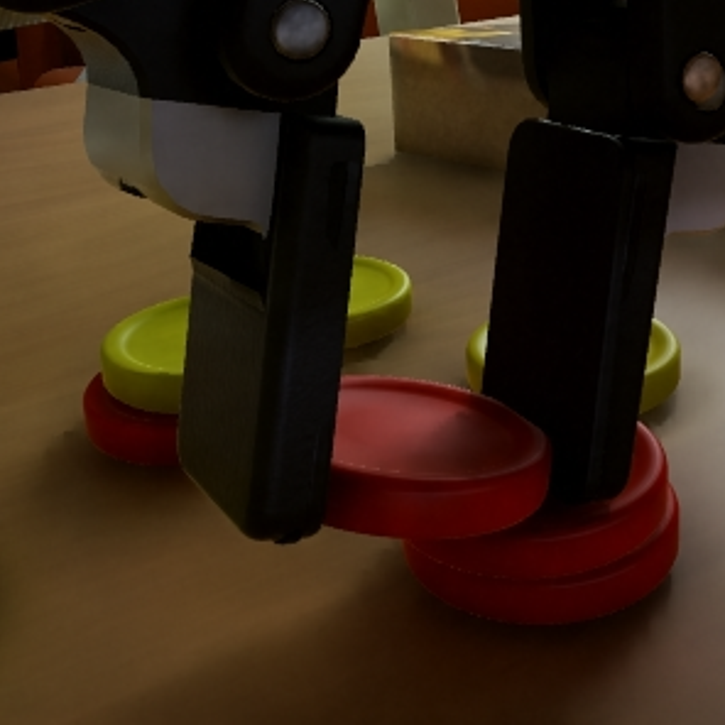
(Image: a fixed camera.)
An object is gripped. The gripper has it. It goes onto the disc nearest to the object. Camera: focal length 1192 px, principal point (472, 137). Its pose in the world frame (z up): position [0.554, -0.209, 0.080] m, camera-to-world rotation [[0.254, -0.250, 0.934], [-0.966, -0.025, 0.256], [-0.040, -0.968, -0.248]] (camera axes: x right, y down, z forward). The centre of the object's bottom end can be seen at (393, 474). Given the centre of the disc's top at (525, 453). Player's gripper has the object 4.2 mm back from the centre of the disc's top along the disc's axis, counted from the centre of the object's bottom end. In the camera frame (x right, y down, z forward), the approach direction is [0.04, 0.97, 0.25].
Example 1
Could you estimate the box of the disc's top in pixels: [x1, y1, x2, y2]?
[384, 389, 666, 533]
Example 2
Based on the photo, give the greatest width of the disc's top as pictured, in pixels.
283 px
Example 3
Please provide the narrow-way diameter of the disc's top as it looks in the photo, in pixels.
143 px
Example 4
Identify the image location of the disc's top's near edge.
(537, 533)
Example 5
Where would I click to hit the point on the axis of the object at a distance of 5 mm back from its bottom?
(399, 428)
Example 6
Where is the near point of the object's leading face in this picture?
(390, 542)
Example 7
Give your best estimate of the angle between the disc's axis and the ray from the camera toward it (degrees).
60.7 degrees
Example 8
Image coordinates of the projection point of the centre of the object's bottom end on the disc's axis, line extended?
(524, 419)
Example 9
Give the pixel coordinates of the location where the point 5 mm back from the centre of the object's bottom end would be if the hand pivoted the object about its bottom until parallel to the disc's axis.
(390, 430)
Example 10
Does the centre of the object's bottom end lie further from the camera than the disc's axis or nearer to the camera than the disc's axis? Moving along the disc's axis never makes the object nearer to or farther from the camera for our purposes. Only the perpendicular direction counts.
Nearer
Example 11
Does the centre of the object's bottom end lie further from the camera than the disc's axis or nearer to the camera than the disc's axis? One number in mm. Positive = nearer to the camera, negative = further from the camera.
10
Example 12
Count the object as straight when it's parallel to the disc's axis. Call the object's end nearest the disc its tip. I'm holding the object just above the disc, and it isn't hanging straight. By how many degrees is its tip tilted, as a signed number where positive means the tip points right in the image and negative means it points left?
-9.4°
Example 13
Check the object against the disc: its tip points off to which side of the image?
Left
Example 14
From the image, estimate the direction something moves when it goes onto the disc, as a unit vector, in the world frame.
[0.00, 0.00, -1.00]
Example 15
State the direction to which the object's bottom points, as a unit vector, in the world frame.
[-0.19, 0.11, -0.98]
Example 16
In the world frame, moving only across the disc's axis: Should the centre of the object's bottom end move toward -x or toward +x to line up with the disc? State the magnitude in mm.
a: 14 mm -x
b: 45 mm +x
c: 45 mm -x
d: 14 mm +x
d
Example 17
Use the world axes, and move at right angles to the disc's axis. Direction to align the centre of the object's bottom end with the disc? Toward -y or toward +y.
-y
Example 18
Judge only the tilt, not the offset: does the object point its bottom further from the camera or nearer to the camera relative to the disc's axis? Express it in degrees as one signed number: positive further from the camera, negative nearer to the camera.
-8.6
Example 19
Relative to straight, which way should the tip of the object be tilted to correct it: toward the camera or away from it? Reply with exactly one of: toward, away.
away
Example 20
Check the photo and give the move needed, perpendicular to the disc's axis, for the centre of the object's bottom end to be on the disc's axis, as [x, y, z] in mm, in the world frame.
[14.1, -10.7, 0.0]
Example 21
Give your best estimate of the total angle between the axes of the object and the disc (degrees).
12.7 degrees
